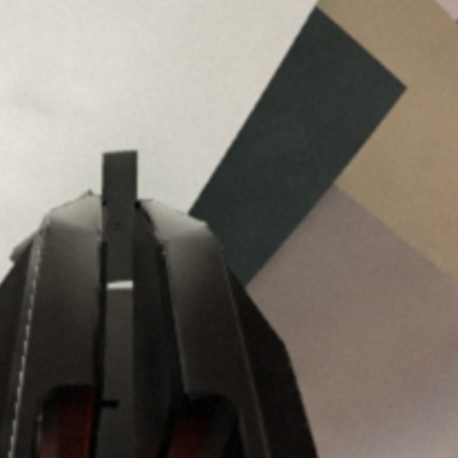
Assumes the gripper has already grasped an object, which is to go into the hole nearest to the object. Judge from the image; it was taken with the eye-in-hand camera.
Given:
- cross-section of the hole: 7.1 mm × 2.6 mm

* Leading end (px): (118,281)
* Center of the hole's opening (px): (98,403)
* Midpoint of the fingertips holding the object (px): (119,208)
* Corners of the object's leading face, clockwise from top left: (100,280), (134,278), (135,282), (101,283)
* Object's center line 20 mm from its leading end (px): (118,171)
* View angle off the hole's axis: 51°
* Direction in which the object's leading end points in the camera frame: [0.01, 0.98, 0.21]
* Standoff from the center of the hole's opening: 20.5 mm
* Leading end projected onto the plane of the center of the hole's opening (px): (114,374)
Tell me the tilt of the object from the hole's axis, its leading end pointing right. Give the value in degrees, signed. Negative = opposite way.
+1
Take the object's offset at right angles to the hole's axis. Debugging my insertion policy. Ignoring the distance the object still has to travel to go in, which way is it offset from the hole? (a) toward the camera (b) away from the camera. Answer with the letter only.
b
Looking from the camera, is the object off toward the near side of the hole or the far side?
Far side
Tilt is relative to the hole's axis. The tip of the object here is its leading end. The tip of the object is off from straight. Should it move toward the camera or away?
away
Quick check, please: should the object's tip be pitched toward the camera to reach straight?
No
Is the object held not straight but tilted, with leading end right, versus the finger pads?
Yes
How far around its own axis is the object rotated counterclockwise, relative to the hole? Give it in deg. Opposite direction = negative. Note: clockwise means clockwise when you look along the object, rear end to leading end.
+7
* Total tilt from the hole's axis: 6°
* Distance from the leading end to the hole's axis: 9.8 mm
